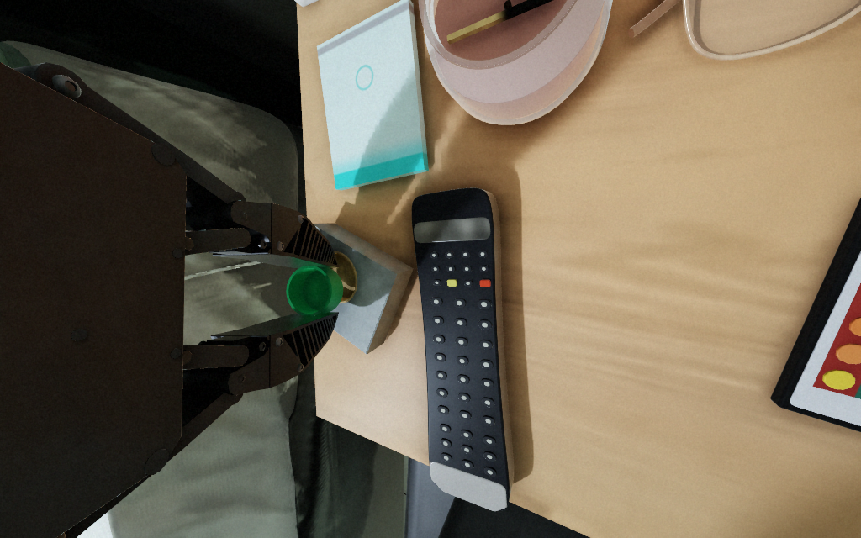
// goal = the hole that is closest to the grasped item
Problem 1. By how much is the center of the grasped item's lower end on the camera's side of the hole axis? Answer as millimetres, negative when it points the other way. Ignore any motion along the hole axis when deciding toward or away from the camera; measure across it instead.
-8
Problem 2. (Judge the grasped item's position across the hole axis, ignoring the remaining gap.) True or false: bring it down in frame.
False
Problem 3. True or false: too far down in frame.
True
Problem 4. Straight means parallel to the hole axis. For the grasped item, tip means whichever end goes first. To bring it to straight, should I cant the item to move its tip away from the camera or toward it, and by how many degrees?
Tip toward the camera, 17°
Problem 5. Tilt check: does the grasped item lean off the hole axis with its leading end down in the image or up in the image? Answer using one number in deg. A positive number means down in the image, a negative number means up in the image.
8
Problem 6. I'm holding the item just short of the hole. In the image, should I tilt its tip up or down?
Up
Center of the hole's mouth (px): (336,277)
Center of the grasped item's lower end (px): (322,290)
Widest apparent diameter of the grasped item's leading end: 47 px
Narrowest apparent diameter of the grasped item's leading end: 42 px
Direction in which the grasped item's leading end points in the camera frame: [0.19, 0.04, 0.98]
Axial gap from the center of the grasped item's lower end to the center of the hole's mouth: 6 mm
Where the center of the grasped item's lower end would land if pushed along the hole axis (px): (329,288)
